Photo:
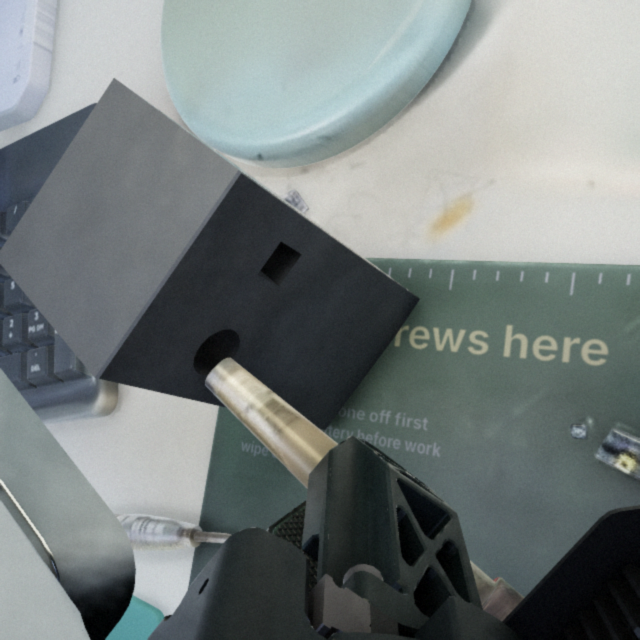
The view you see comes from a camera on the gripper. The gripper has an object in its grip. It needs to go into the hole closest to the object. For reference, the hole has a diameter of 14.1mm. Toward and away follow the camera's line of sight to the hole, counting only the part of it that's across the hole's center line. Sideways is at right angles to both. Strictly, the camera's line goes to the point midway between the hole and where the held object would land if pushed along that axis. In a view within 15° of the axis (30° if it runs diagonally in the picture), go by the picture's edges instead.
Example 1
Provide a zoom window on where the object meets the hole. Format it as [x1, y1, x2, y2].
[100, 270, 360, 530]
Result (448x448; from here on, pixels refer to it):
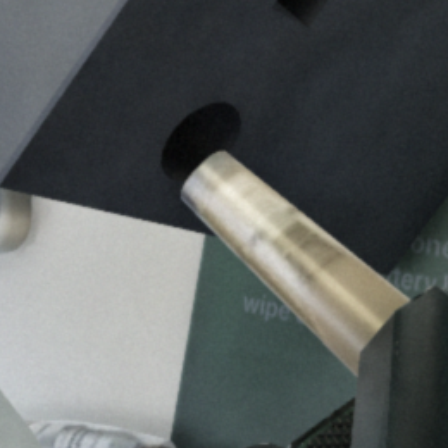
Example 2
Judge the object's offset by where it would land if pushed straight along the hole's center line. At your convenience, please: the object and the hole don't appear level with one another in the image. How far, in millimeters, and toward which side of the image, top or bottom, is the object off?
Toward the bottom, 3 mm
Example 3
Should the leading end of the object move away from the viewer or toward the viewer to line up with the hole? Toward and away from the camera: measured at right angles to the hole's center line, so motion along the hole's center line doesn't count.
away
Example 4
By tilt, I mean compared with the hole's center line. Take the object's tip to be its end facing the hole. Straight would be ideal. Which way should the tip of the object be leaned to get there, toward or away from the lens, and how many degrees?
Away from the lens, 18°
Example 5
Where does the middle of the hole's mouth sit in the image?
(201, 142)
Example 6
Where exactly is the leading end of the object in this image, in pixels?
(202, 174)
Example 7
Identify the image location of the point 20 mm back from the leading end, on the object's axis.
(306, 268)
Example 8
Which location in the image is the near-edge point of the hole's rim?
(181, 121)
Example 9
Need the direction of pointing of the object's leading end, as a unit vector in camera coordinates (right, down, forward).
[-0.74, -0.63, 0.23]
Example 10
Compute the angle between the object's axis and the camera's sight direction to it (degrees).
73
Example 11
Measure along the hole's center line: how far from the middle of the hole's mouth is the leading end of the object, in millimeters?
8 mm
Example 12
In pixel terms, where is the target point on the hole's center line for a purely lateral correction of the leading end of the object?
(232, 172)
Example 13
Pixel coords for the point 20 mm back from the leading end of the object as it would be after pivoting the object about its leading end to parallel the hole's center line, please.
(290, 263)
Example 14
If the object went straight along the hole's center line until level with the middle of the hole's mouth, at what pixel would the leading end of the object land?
(171, 143)
